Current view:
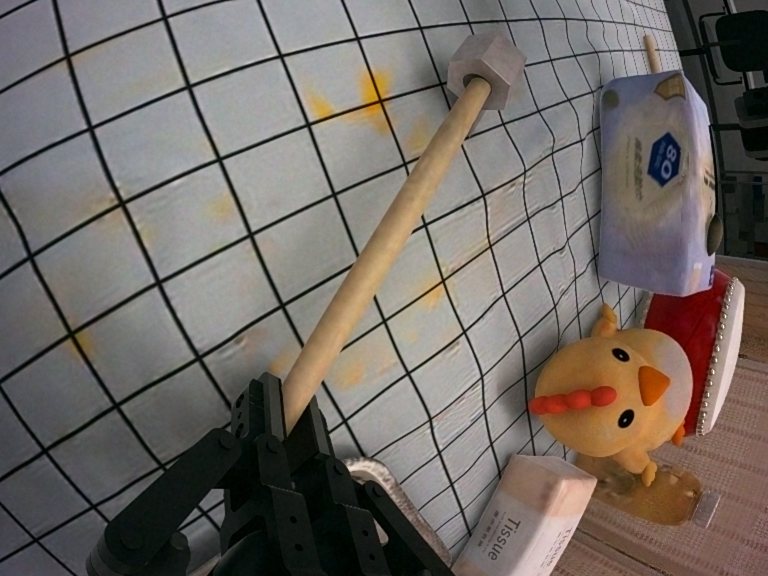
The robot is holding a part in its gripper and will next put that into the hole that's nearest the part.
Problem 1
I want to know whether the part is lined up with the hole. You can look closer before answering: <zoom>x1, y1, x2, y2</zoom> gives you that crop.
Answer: <zoom>430, 40, 530, 140</zoom>
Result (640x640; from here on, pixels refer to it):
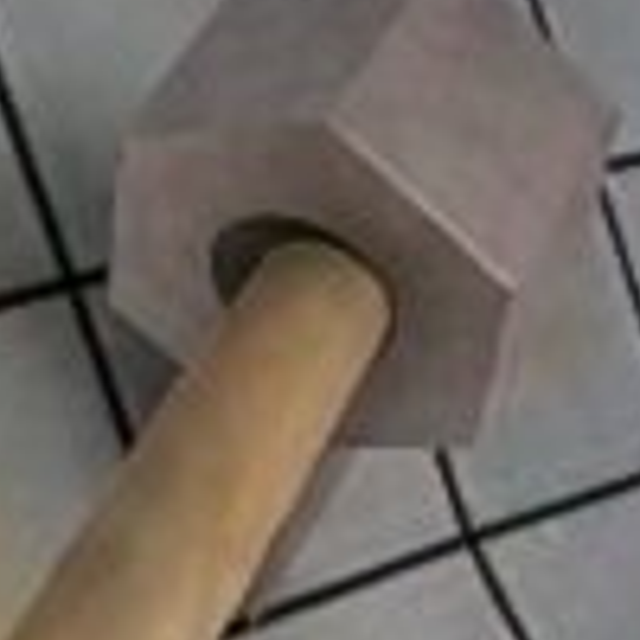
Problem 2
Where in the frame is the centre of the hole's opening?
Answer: x=300, y=294
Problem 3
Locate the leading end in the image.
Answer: x=329, y=286
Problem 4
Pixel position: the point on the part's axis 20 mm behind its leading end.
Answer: x=234, y=437
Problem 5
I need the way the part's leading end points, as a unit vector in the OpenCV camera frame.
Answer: [0.50, -0.85, 0.18]
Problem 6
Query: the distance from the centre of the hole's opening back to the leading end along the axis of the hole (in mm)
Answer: 0.1
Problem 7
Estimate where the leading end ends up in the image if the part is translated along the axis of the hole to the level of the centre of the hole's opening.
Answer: x=330, y=285
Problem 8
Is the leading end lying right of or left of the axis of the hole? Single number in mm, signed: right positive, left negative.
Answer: +1.7
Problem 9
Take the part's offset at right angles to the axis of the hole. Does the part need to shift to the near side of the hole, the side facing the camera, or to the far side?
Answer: far
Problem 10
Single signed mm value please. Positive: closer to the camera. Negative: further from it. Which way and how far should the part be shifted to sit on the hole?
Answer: -3.0
